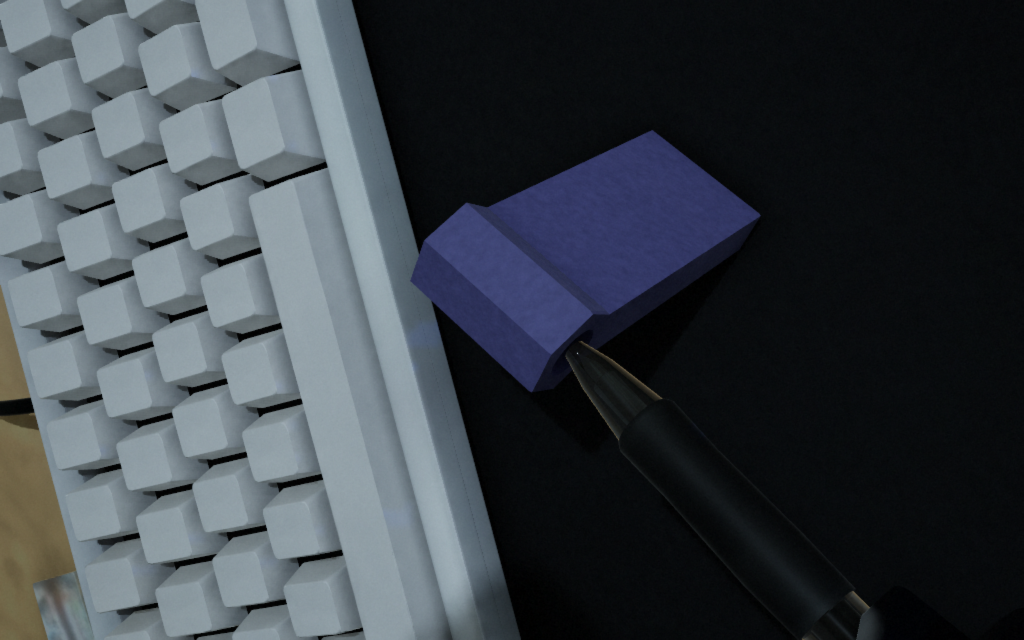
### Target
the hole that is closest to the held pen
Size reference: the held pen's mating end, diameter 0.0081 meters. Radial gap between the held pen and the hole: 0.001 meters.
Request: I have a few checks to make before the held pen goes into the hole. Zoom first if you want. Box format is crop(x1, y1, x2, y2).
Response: crop(470, 230, 730, 490)
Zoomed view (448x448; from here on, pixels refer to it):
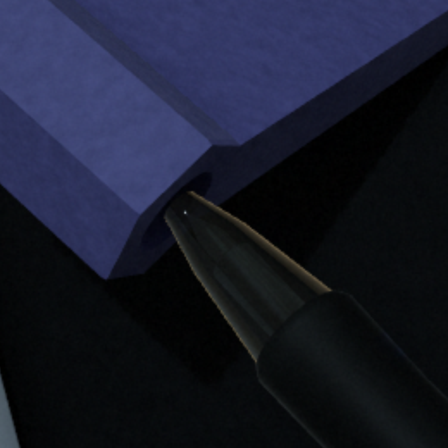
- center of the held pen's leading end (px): [179, 205]
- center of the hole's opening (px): [176, 211]
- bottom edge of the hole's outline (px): [141, 251]
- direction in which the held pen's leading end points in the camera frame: [-0.61, -0.65, 0.45]
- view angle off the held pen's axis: 67 degrees
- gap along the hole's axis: 1.1 mm
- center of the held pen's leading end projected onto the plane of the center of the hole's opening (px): [171, 198]
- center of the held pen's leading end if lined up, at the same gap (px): [184, 218]
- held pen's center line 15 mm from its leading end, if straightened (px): [297, 311]
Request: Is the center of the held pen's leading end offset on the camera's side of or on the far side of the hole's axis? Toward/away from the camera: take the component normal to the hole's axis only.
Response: camera's side
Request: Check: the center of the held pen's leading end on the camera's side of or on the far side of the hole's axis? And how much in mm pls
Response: 4.8 mm to the camera's side
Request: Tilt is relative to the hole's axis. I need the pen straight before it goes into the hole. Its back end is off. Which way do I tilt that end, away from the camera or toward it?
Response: Away from the camera.
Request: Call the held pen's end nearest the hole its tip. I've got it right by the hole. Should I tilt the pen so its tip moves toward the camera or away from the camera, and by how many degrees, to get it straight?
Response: Tip toward the camera, 9°
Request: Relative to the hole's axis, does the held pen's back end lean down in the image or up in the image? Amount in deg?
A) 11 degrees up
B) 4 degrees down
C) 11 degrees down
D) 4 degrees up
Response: B
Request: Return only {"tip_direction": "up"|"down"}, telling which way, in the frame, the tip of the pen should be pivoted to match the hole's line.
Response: {"tip_direction": "down"}
